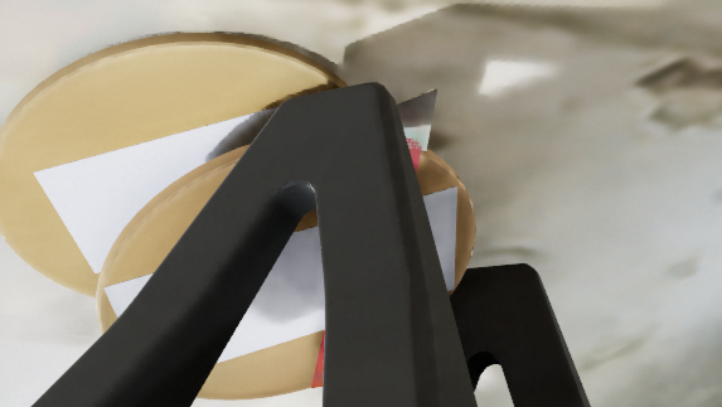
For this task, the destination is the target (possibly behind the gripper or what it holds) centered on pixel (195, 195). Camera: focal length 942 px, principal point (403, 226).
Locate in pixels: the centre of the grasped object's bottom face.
(295, 276)
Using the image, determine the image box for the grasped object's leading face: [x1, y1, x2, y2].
[97, 128, 470, 390]
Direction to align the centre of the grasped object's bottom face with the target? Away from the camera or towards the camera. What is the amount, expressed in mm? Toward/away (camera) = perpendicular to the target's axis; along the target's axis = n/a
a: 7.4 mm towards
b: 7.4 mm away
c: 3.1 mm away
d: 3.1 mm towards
a
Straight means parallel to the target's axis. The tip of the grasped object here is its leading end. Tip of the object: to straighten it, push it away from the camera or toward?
Toward
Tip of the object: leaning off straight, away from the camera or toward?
Away
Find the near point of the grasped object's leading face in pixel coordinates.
(277, 135)
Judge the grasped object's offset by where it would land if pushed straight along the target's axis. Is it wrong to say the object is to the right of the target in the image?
No
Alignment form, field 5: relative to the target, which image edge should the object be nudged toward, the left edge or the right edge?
Left edge
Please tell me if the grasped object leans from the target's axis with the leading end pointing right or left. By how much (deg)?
6° left
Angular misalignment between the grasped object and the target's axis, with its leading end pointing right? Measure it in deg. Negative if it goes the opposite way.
-6
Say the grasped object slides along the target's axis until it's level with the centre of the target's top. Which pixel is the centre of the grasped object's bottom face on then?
(282, 214)
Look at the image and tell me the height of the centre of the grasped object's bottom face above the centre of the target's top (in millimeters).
12.1
